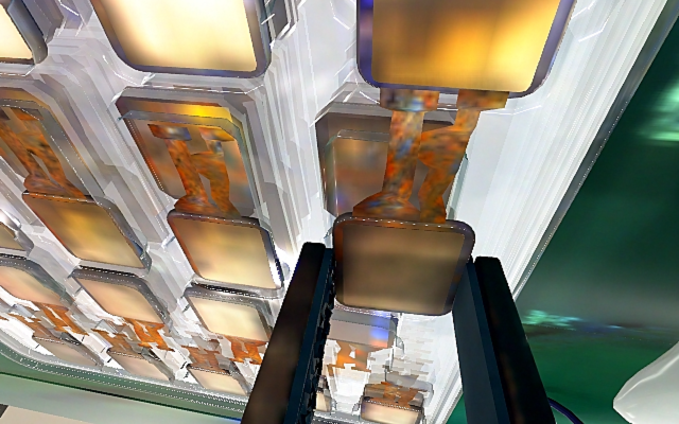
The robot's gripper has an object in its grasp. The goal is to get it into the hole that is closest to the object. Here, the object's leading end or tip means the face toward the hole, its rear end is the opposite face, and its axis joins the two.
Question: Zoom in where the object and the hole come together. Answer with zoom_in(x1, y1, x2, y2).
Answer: zoom_in(220, 74, 570, 424)
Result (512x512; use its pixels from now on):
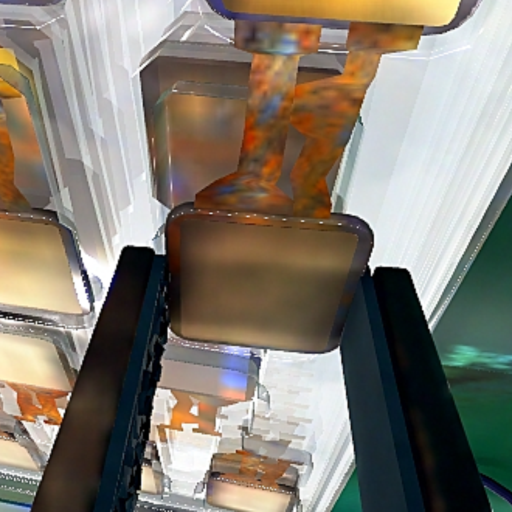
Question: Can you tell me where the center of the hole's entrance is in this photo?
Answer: (243, 256)
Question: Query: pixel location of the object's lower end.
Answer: (260, 280)
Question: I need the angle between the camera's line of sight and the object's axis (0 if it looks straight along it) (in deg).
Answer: 51°
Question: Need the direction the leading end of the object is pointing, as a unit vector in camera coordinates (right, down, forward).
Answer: [0.13, -0.69, 0.71]
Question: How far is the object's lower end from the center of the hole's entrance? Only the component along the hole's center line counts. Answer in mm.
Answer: 5 mm
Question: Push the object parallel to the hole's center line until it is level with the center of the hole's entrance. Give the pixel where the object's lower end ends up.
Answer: (262, 258)
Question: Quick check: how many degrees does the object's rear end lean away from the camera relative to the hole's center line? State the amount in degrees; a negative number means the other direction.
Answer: -5
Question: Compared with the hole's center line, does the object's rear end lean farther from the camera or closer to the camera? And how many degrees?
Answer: Closer, 5°
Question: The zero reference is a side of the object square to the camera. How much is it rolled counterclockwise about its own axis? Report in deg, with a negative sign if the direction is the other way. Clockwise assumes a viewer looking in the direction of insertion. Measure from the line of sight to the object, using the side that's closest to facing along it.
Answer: -4
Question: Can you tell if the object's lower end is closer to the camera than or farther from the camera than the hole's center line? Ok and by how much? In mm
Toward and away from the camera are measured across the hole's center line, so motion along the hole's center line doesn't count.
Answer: 0 mm
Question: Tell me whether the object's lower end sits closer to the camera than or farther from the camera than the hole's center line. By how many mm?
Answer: 0 mm
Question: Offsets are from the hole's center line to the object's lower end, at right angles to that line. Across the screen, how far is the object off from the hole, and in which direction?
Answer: 4 mm to the right
